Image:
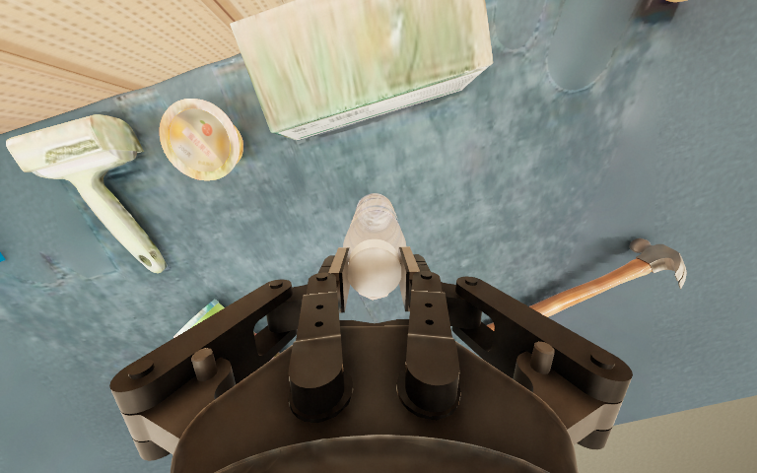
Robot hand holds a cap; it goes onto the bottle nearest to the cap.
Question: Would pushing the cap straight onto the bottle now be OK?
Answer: Not yet. Swing the cap's back end 3° closer to the camera, pivoting on its leading end. Shift the cap 13.8 mm farther from the camera. Then push it straight on.
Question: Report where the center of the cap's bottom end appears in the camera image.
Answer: (374, 262)
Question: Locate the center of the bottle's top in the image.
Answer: (374, 282)
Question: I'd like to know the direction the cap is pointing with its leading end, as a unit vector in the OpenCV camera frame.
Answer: [-0.01, -0.33, 0.94]
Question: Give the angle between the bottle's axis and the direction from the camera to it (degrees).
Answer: 26°
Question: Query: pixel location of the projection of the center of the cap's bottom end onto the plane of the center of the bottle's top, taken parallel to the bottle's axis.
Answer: (374, 261)
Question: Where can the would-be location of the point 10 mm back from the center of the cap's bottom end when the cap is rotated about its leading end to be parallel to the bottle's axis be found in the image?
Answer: (374, 269)
